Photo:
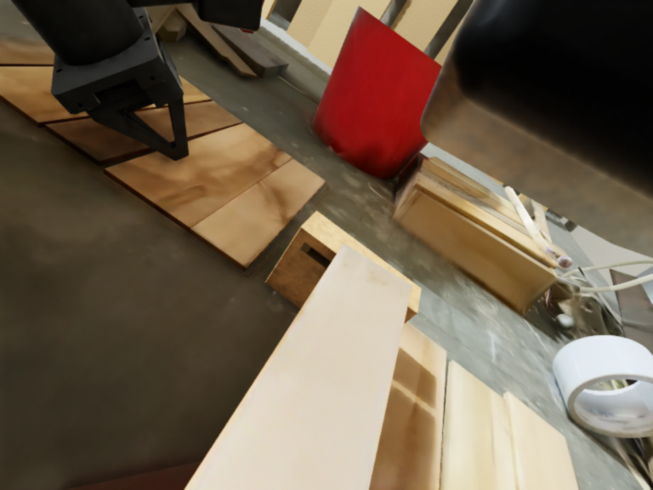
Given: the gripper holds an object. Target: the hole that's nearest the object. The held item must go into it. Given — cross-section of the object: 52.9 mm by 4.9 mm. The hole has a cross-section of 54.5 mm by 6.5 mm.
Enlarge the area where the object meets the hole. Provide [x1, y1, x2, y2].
[250, 150, 580, 480]
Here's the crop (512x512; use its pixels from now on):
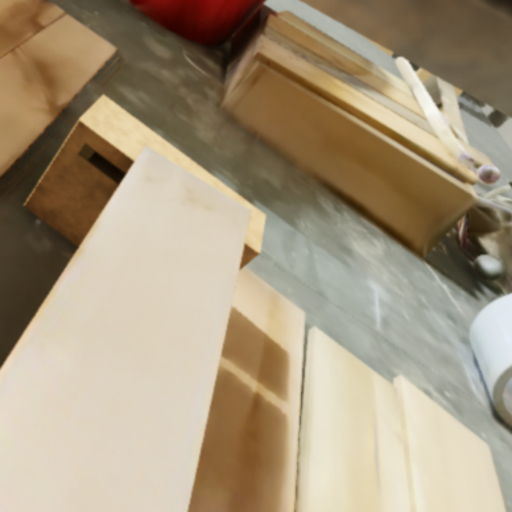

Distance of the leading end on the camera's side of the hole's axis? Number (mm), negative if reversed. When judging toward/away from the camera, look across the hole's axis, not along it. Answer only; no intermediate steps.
+19.6

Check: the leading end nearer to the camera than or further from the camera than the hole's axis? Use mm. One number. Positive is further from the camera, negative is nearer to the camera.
-19.6

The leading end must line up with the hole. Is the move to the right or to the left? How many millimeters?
Left, 20.4 mm

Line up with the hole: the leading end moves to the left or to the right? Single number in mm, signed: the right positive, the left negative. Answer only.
-20.4

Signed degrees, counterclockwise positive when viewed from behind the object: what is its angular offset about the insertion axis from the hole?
+6.5

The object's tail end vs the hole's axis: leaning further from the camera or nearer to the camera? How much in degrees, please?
Nearer, 1.1 degrees

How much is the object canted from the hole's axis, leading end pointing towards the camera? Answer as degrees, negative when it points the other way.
-1.1

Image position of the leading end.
(195,181)

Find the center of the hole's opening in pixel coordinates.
(138,191)

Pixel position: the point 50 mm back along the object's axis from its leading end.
(167,251)

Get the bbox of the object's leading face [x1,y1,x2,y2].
[140, 144, 252, 217]

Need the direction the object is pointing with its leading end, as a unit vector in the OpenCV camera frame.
[0.33, -0.43, 0.84]

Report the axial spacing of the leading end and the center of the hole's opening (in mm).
1.7 mm

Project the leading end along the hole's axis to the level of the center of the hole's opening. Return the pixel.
(196,179)
